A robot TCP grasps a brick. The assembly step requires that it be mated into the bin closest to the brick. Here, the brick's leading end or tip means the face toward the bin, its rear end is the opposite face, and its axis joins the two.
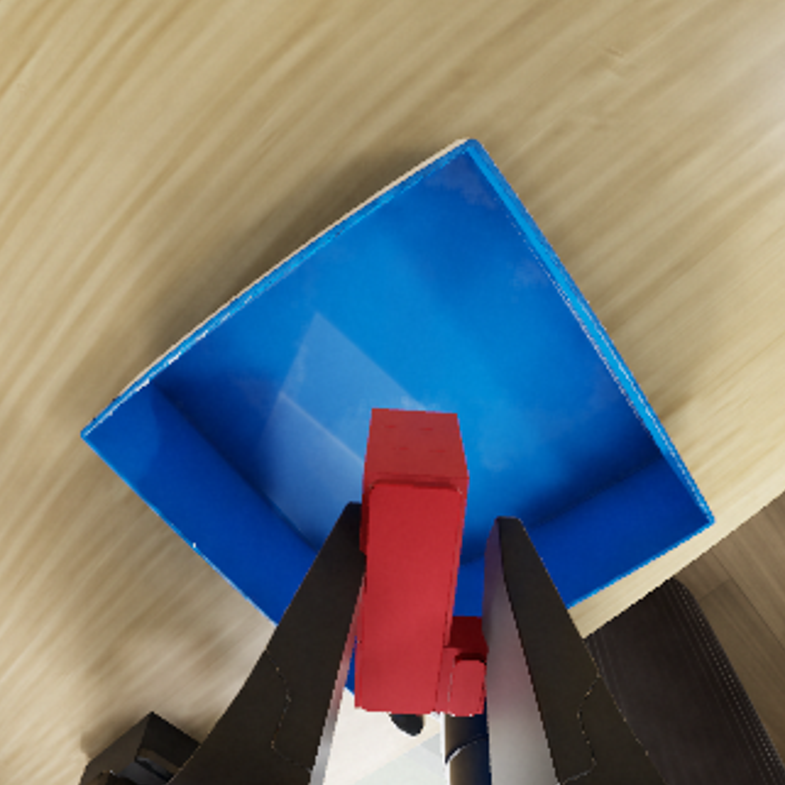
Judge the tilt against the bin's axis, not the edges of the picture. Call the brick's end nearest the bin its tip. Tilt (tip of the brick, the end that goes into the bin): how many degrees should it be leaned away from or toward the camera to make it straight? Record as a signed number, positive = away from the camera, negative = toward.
-3°
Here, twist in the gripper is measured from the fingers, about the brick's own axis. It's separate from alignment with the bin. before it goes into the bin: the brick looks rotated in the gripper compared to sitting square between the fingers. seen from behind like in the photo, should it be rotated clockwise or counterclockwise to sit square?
clockwise
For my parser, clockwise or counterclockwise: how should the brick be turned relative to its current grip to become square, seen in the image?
clockwise
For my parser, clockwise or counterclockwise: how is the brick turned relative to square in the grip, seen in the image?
counterclockwise
